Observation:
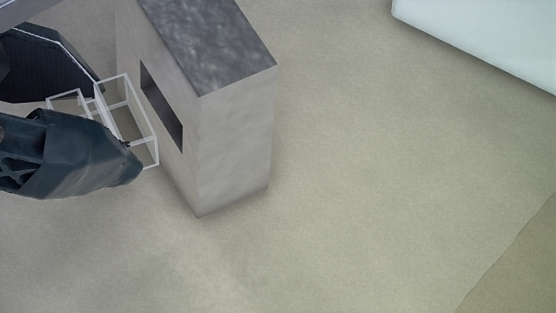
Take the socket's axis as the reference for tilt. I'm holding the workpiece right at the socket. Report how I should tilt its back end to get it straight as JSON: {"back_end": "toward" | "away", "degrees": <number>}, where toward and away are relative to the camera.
{"back_end": "toward", "degrees": 5}

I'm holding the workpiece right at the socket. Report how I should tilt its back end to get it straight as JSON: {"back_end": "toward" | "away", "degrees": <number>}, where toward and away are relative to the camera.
{"back_end": "toward", "degrees": 5}

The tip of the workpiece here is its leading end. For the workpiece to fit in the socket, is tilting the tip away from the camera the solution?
Yes

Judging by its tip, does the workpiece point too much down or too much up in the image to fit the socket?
down

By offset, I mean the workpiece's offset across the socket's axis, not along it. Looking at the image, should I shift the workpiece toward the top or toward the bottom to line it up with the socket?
Shift it toward the top of the image.

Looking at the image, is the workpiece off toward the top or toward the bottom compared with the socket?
It's off toward the bottom of the image.

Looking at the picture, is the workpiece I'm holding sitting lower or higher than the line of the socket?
lower

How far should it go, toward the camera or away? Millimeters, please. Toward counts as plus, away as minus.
+3.7 mm
